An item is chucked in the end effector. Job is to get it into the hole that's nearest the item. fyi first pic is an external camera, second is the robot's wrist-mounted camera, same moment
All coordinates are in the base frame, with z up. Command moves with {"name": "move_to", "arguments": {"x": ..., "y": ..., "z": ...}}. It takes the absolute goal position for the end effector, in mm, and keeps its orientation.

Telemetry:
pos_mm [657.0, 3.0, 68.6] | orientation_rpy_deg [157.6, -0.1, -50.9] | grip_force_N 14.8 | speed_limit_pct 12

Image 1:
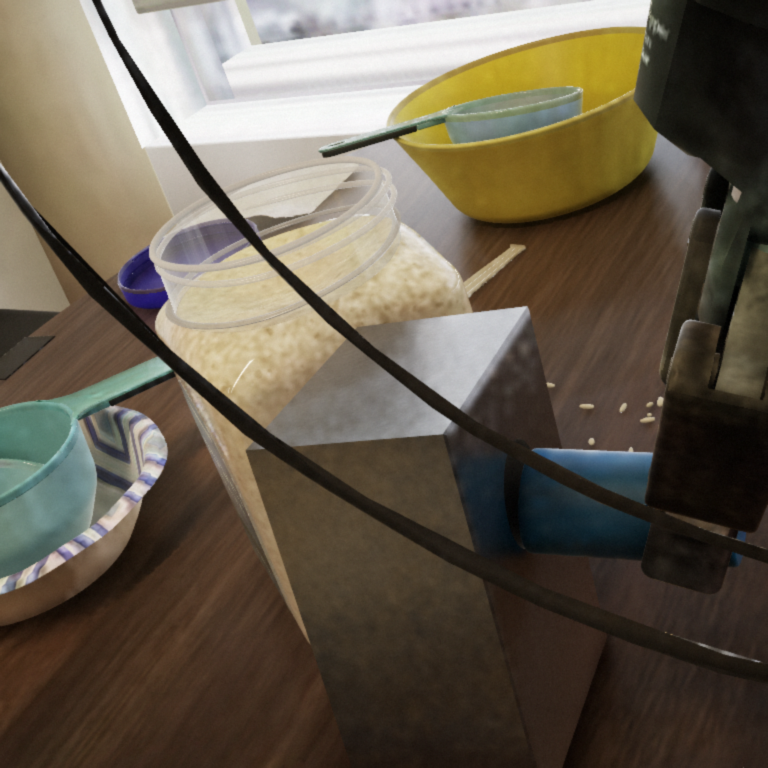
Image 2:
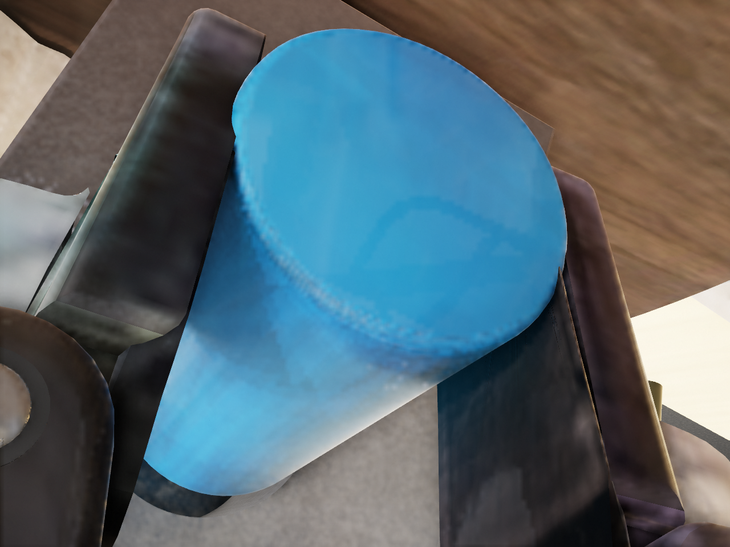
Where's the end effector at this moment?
[657.0, 3.0, 68.6]
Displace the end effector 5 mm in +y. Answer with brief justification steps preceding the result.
Now at [657.0, 3.0, 68.6]
Move by [0.0, 5.0, 0.0]
x: 657.0 + 0.0 = 657.0
y: 3.0 + 5.0 = 8.0
z: 68.6 + 0.0 = 68.6
Answer: {"name": "move_to", "arguments": {"x": 657.0, "y": 8.0, "z": 68.6}}
